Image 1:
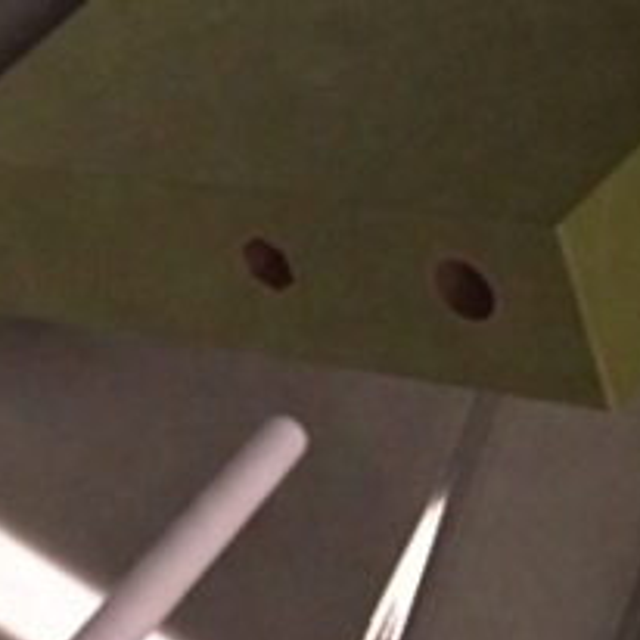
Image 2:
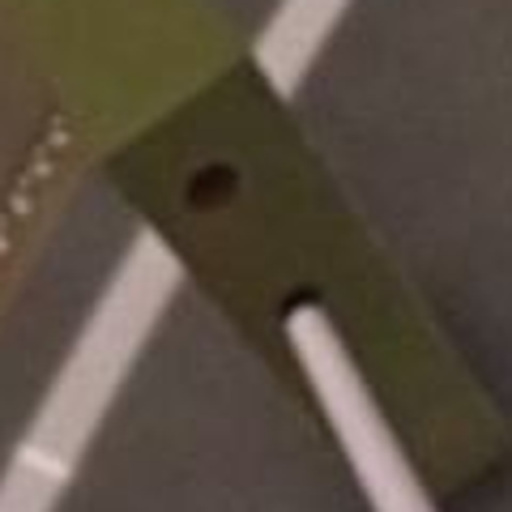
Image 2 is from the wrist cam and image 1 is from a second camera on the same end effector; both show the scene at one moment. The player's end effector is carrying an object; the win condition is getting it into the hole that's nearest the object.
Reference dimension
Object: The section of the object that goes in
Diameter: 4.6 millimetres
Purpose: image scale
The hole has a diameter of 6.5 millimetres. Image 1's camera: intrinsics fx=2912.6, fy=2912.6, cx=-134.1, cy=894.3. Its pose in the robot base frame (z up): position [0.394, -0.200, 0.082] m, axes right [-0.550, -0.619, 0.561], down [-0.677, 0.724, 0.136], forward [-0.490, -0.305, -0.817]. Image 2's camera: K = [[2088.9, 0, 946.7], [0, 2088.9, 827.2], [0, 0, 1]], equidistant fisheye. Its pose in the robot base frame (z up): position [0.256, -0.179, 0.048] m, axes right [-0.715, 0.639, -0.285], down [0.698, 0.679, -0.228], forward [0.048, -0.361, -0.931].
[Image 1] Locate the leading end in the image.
[290, 430]
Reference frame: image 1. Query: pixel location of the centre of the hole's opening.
[464, 290]
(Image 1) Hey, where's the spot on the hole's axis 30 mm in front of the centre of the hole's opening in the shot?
[253, 496]
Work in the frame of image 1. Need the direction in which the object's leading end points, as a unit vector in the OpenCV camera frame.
[0.57, -0.65, 0.50]
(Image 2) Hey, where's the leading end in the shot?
[305, 320]
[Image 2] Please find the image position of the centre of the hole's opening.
[212, 187]
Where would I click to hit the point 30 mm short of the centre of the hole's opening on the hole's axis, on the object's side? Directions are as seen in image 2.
[323, 359]
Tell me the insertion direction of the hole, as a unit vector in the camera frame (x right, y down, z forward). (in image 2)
[-0.57, -0.74, 0.36]
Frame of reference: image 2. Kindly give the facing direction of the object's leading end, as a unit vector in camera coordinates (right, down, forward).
[-0.49, -0.71, 0.51]
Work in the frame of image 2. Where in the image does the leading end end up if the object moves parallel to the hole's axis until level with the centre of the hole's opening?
[229, 203]
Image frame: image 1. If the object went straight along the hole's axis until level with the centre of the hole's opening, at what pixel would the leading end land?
[434, 289]
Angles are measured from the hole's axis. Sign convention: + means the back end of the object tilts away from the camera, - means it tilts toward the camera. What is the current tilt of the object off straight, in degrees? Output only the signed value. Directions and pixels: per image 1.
-9.4
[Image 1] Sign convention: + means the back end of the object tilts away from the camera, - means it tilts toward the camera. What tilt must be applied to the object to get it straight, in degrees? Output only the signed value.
+9.4
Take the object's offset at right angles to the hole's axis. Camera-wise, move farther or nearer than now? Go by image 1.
Nearer
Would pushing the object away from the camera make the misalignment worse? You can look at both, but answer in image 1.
Yes
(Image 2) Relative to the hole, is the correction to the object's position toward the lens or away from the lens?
Toward the lens
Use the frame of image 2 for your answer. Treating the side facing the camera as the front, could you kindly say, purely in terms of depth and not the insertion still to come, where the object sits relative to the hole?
Behind it
